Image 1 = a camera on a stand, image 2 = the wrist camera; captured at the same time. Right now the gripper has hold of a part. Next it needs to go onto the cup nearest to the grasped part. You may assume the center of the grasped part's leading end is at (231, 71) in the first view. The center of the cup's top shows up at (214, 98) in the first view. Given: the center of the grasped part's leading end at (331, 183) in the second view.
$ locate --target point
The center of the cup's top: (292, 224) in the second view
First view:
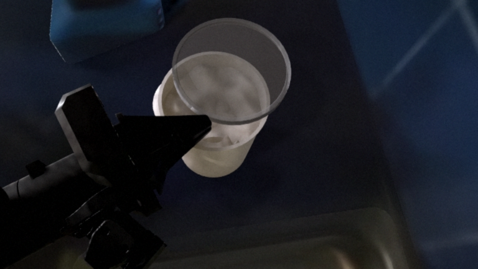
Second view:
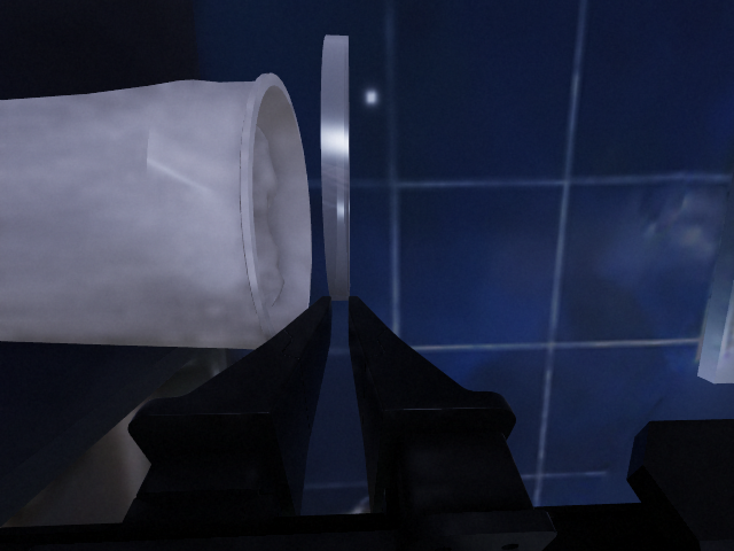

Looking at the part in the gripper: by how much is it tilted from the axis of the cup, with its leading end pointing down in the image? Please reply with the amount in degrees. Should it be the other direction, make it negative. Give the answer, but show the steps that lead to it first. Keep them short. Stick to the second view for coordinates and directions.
Leading end at (331, 183)
10 mm back along its center line: (352, 183)
If it were straight, that would be at (352, 182)
The difference has a component of 0.4 px down in the image
At about 2.12 px/mm, that's 0.4 / 2.12 = 0.2 mm
Its rear end leans asin(0.2 / 10) = 1° that way, so its leading end points up in the image
Answer: -1
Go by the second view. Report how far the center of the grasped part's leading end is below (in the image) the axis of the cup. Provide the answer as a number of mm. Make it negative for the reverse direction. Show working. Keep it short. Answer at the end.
Leading end at (331, 183), cup at (292, 224)
Gap along the axis ≈ 16.5 mm
Pushed straight on, it lands at (298, 183)
Its miss has a component of 41.1 px up in the image
Scale that way ≈ 2.21 px/mm
Offset = 41.1 / 2.21 = 18.6 mm
Answer: -18.6
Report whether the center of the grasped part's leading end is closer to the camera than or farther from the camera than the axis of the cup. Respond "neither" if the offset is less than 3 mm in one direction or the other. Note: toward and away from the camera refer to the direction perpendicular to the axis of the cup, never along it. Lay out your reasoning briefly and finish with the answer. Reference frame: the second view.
The second view: leading end at (331, 183), cup at (292, 224)
The first view: leading end at (231, 71), cup at (214, 98)
Let g be the gap along the axis, d the offset away from the second view's camera, and s the offset downward in the second view
s ≈ -18.6 mm
In the second view it looks 19.8 mm out along the axis: 0.98 g + 0.2 d + 0.01 s = 19.8
In the first view it looks 16.2 mm across the axis (right is positive): 0.98 d + 0.18 s = 16.2
Solving: g = 16.3 mm, d = 19.9 mm
Answer: farther
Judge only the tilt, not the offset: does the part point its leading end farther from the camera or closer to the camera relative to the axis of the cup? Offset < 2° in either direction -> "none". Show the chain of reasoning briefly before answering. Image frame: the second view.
If it were straight, the part would be seen about 86° from end-on
It's seen about 87° from end-on
Its rear end leans 87 - 86 = 1° farther from the camera, so its leading end points closer to the camera
Answer: none
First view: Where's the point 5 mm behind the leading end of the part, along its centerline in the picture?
(232, 68)
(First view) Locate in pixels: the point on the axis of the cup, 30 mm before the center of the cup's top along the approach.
(215, 83)
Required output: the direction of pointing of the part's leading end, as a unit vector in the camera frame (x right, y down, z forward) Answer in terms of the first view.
[-0.09, 0.36, 0.93]
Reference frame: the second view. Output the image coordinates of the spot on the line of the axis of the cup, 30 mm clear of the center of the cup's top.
(360, 223)
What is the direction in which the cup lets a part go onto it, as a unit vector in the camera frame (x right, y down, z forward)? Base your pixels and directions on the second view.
[-1.00, 0.02, -0.03]
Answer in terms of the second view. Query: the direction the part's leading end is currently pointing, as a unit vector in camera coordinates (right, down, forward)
[-1.00, 0.00, -0.05]
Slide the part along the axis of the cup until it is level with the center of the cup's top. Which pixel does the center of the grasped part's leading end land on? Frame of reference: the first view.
(230, 79)
